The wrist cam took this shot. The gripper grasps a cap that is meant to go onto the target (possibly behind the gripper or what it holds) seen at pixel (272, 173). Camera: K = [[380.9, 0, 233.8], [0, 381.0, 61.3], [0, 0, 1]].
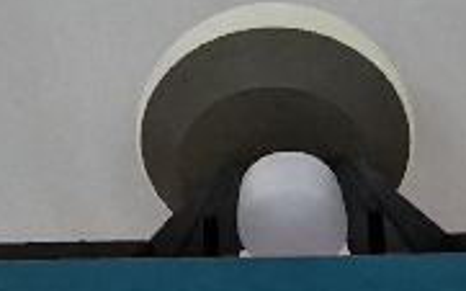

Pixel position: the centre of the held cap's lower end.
(289, 193)
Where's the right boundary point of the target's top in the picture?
(373, 170)
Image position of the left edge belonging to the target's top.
(175, 176)
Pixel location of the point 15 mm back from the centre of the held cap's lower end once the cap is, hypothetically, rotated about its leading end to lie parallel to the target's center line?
(292, 231)
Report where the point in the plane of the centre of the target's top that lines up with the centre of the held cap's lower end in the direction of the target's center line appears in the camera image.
(286, 161)
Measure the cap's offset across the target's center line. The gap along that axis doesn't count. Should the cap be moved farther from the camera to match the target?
Yes
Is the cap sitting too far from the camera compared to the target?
No
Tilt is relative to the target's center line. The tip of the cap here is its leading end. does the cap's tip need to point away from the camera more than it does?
no
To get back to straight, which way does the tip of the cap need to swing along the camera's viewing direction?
Toward the camera
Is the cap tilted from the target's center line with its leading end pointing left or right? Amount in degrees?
right, 0.5°
